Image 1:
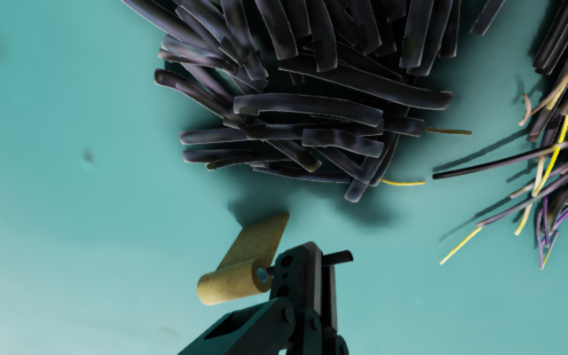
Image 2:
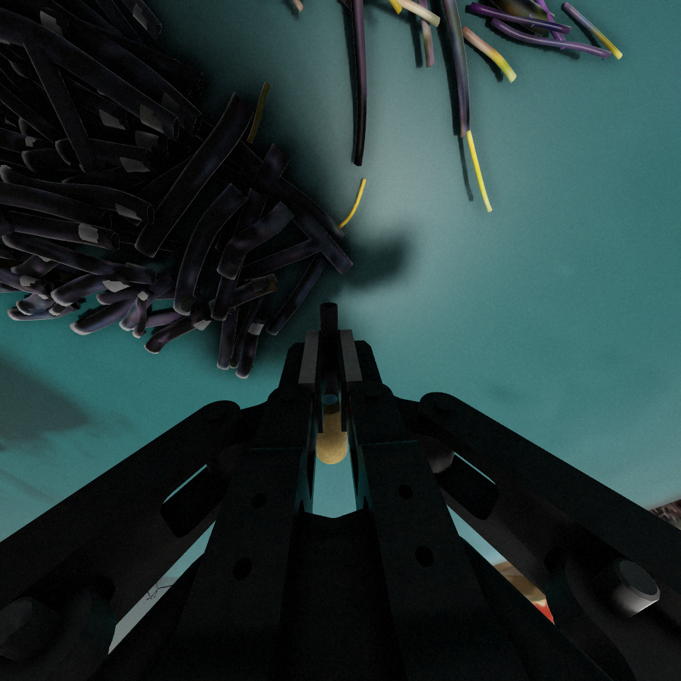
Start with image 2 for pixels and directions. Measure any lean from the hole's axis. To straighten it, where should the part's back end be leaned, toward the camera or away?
It should be leaned away from the camera.

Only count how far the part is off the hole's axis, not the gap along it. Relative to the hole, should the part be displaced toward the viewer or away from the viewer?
Toward the viewer

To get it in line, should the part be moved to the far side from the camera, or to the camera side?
To the camera side, 2.1 mm.

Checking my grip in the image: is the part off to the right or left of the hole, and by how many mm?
Right, 1.6 mm

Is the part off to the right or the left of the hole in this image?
The right

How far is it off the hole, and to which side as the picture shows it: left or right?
1.6 mm to the right
